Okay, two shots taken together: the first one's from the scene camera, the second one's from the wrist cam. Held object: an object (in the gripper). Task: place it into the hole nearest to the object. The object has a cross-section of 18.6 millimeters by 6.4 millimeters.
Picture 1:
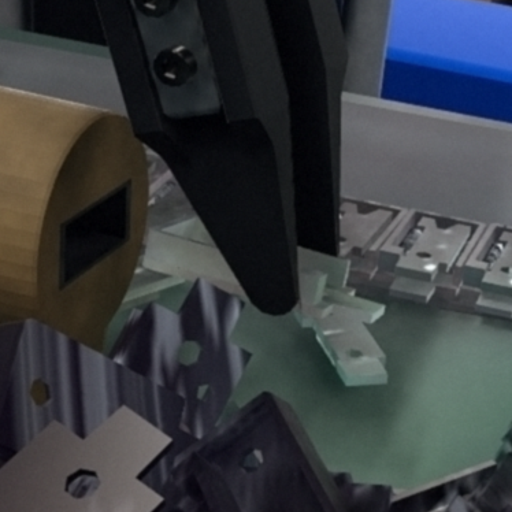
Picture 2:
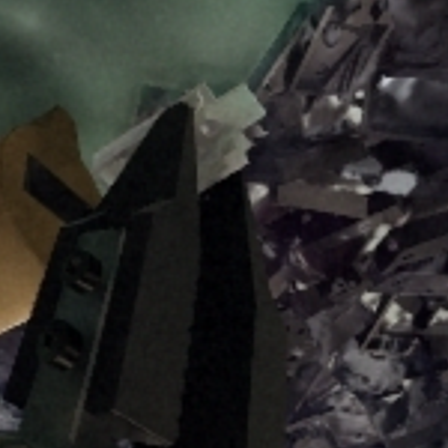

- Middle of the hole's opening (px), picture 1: (96,232)
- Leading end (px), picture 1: (166,239)
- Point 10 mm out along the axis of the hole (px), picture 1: (152,245)
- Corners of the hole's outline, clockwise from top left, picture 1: (65,226), (126,185), (125,239), (64,283)
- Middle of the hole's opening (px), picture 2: (62,200)
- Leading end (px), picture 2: (115,191)
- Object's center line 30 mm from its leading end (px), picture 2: (226,122)
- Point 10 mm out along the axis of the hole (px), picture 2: (94,181)
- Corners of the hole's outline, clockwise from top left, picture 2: (33,158), (91,208), (91,241), (28,190)
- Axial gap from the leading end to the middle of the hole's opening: 13.6 mm
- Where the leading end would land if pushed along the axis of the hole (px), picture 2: (69,216)
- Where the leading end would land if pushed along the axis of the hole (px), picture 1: (88,221)

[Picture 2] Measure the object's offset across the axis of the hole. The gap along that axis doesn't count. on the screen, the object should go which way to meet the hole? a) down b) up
b

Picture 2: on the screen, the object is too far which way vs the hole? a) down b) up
a

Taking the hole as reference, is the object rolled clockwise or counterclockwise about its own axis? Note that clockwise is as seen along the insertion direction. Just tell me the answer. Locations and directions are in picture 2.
Clockwise

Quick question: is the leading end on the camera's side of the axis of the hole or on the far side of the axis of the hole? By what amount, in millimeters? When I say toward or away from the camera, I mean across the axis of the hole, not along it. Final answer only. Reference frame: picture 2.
Camera's side, 0.4 mm

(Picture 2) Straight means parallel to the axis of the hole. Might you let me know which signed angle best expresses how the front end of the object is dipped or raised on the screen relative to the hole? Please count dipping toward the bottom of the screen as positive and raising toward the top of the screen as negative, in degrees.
+3°

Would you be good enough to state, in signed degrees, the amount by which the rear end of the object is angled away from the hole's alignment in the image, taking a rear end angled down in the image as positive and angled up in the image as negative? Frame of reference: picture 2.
-3°

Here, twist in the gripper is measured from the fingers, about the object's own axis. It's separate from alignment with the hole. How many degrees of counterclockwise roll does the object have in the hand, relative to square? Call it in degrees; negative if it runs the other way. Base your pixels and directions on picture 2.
-11

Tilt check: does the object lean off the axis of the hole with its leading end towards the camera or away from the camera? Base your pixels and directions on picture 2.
Towards

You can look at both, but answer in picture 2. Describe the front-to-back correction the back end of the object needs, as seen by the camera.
Leaning toward the camera
